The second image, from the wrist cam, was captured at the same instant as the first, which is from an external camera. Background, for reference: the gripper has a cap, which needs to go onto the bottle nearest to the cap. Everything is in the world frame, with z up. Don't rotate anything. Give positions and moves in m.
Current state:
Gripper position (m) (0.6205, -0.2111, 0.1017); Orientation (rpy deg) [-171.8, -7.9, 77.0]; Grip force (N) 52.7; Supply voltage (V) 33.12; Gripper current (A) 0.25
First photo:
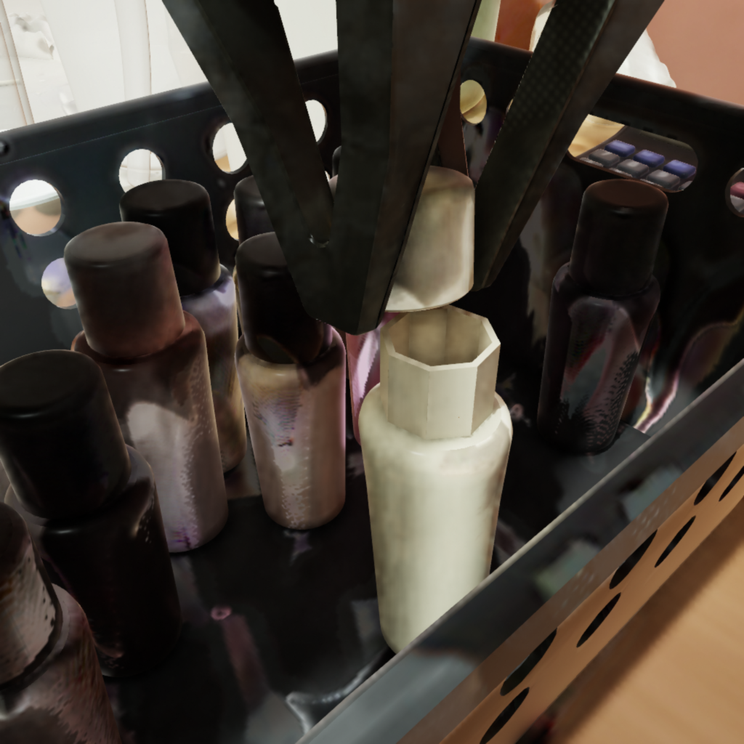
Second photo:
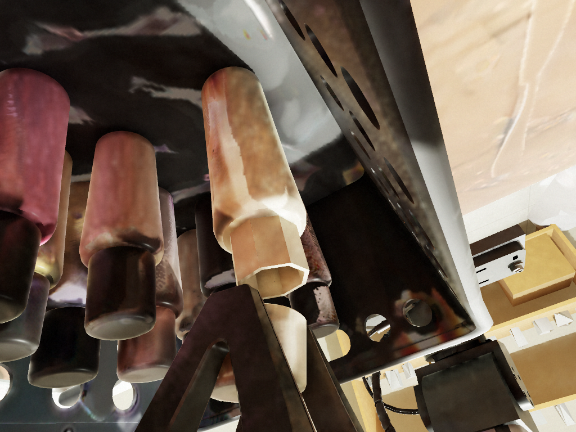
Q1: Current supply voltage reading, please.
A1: 33.12 V
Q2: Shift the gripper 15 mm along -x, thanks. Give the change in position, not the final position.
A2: (-0.0150, 0.0000, 0.0000)
